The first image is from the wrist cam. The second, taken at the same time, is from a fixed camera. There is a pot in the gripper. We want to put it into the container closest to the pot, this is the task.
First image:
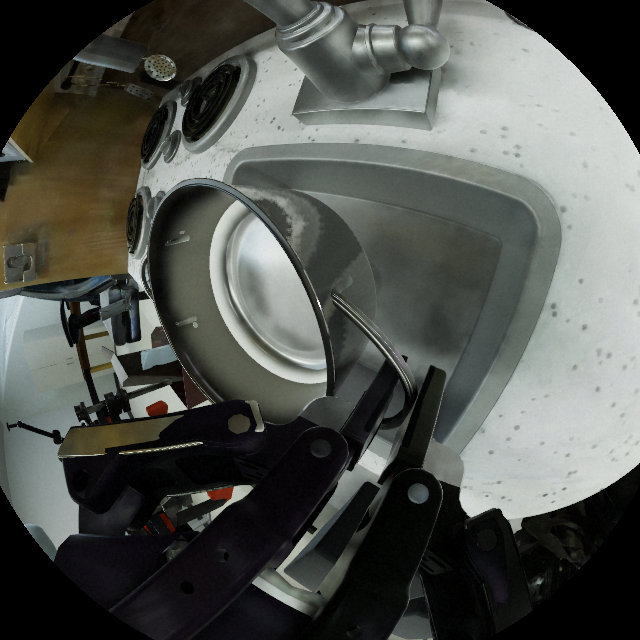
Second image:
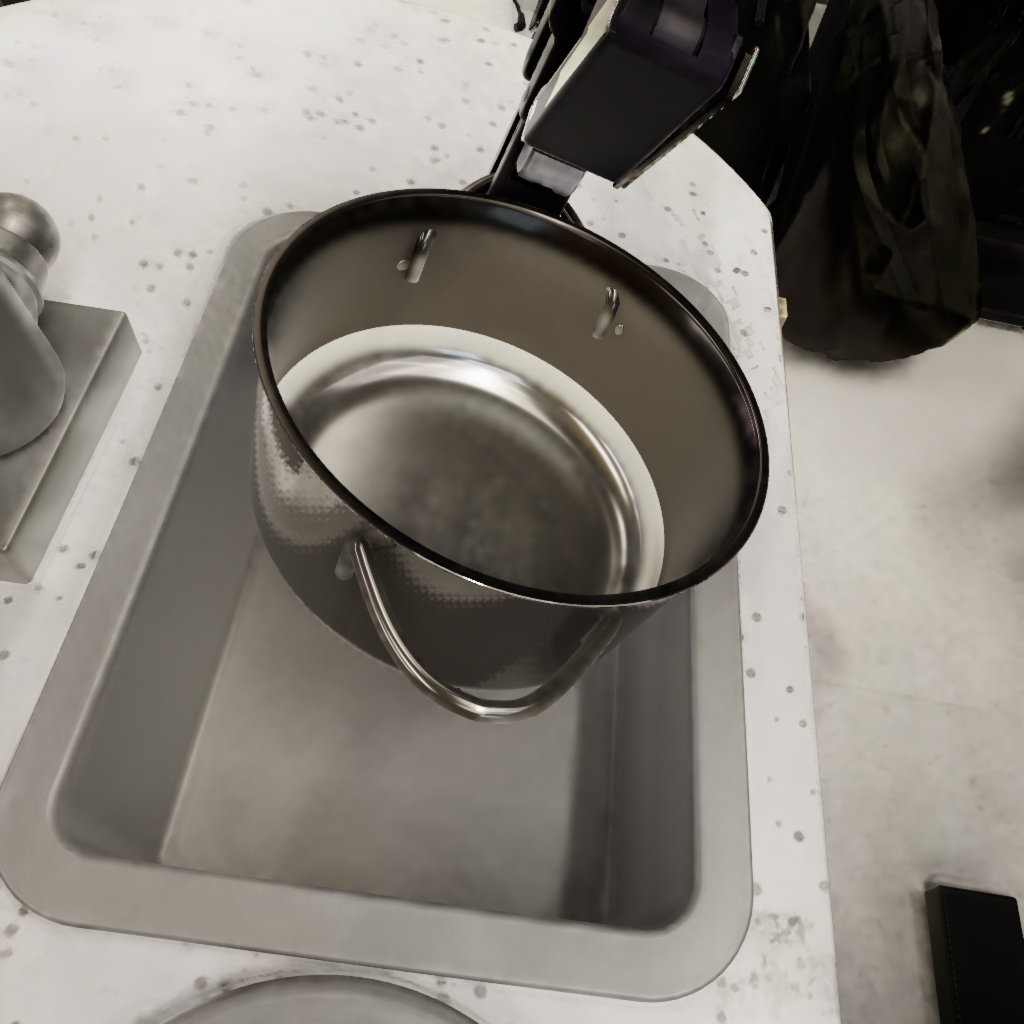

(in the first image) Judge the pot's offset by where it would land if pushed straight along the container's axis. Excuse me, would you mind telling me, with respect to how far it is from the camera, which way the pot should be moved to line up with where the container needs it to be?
Nearer the camera
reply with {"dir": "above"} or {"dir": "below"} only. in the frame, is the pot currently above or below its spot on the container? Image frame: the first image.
{"dir": "below"}
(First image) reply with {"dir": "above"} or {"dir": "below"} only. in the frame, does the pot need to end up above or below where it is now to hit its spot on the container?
{"dir": "above"}
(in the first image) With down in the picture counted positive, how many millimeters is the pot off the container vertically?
1.4 mm
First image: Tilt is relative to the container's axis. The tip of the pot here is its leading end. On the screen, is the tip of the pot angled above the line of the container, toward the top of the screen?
Yes
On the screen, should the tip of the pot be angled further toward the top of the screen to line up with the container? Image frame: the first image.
No
